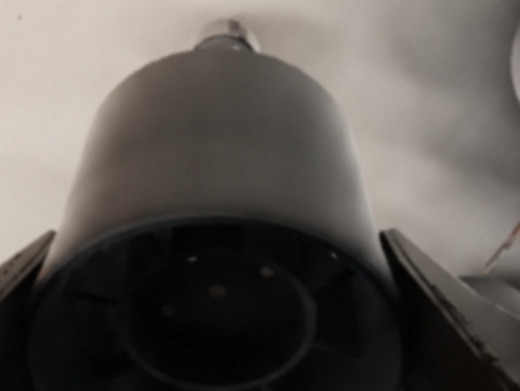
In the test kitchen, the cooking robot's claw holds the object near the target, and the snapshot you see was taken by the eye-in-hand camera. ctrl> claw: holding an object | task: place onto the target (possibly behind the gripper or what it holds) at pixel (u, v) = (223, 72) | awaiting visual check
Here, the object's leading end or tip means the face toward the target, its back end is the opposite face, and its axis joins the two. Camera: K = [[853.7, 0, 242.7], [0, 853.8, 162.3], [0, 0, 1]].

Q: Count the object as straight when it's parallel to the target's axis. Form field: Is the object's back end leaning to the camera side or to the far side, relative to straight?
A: The back end leans 14° to the far side.
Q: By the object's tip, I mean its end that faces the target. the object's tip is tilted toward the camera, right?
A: yes
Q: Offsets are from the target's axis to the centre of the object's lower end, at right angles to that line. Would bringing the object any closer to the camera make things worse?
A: No
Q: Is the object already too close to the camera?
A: No
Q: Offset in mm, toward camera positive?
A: -8.0 mm
